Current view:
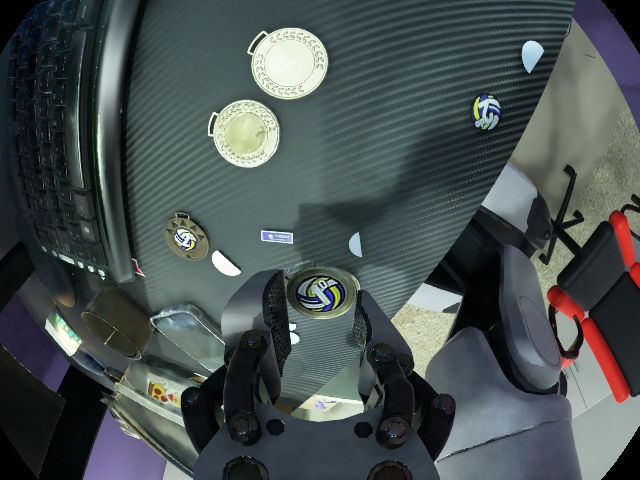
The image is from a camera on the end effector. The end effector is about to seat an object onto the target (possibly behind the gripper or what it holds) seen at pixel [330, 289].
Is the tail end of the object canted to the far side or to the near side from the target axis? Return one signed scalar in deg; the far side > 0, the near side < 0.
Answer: -4.9
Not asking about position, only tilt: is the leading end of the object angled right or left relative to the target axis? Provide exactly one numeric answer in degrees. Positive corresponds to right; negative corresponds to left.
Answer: -1.1
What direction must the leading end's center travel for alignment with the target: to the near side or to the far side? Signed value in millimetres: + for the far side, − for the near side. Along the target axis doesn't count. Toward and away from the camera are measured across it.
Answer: 30
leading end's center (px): [319, 290]
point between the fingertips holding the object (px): [321, 293]
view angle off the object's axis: 41.6°
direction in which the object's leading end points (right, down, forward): [0.03, -0.50, 0.86]
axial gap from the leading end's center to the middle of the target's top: 30 mm
